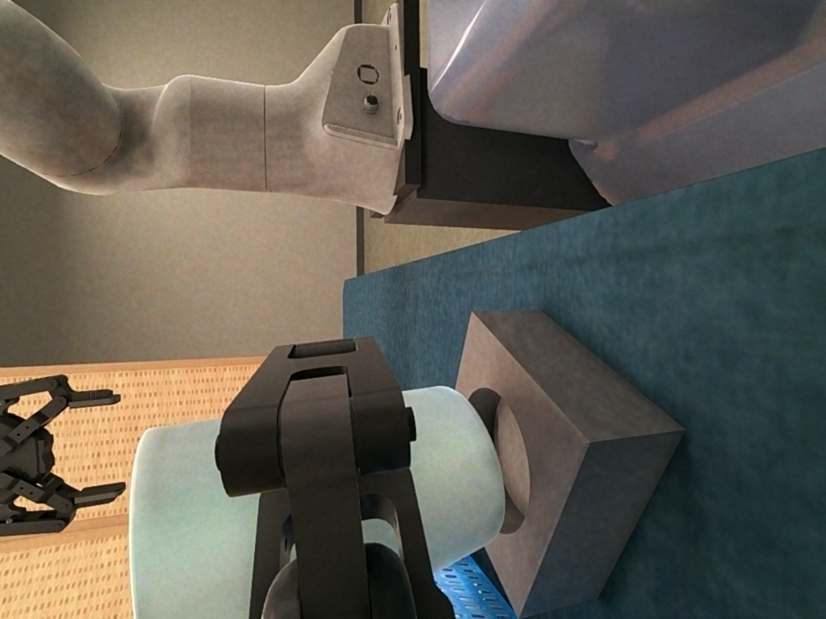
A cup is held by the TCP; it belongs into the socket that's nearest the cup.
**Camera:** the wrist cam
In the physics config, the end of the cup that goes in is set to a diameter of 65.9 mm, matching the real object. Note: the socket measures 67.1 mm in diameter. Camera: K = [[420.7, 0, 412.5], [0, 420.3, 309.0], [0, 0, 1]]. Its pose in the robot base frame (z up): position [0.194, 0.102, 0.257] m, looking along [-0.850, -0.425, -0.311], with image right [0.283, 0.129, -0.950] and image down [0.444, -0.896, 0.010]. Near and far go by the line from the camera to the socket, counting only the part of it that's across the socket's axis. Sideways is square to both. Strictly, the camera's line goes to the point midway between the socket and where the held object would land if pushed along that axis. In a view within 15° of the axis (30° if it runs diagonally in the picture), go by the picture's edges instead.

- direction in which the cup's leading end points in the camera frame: [0.91, -0.14, 0.40]
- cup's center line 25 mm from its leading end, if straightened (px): (405, 467)
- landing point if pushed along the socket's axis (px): (515, 452)
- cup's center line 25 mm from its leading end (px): (408, 477)
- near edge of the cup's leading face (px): (499, 453)
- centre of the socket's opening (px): (490, 457)
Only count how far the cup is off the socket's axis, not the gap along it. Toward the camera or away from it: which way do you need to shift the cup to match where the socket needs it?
Away
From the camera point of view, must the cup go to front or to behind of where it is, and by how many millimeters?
To behind, 24.6 mm
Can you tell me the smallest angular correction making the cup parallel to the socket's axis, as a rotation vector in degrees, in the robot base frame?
[-4, -8, 0]
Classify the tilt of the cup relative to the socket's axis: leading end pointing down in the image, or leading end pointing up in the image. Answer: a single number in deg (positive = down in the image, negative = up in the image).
-9
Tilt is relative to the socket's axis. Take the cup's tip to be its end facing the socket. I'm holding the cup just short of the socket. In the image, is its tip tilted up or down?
Up
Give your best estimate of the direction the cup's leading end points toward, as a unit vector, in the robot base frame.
[-0.14, 0.07, -0.99]
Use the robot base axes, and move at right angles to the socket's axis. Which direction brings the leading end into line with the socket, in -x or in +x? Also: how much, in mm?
-x, 16.0 mm
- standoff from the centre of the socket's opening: 24.9 mm
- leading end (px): (463, 459)
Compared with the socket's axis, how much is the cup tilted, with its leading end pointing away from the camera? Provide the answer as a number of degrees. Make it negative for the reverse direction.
2
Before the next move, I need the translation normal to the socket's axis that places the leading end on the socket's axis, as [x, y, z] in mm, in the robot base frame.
[-16.0, -18.7, 0.0]
